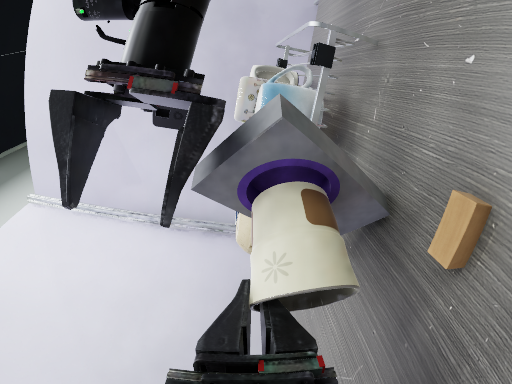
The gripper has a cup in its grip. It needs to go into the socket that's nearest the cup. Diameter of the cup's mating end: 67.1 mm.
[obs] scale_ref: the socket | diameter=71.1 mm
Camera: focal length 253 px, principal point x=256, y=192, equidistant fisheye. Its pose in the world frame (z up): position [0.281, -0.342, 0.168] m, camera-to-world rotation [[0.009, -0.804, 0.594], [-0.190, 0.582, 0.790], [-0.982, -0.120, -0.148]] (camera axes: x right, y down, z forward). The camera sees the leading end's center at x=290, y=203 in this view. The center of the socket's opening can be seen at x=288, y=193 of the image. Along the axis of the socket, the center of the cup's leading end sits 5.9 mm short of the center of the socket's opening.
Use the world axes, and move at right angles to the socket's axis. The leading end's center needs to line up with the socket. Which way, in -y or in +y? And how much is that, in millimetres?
-y, 5.7 mm
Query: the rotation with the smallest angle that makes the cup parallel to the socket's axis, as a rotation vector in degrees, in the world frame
[0, 4, -2]
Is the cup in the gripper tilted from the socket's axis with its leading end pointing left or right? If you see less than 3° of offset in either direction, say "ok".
left
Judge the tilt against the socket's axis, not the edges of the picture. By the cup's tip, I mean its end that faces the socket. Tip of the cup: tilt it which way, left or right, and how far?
4° to the right
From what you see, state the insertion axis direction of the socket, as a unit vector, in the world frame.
[1.00, -0.02, 0.00]
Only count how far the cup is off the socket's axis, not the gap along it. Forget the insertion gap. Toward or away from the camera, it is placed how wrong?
Too far away from the camera
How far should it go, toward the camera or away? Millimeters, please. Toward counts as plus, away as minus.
+6.3 mm
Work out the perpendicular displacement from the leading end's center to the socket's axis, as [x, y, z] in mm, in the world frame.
[-0.1, -5.7, 2.5]
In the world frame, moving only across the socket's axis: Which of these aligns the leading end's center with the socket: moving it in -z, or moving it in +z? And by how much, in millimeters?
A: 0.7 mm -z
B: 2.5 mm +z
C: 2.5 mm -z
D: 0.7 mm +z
B
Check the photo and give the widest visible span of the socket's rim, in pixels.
85 px
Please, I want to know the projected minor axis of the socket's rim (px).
49 px
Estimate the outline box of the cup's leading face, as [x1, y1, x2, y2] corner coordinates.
[253, 180, 326, 222]
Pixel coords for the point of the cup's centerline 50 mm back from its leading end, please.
x=298, y=259
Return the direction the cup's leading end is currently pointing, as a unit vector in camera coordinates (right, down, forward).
[-0.06, -0.80, 0.60]
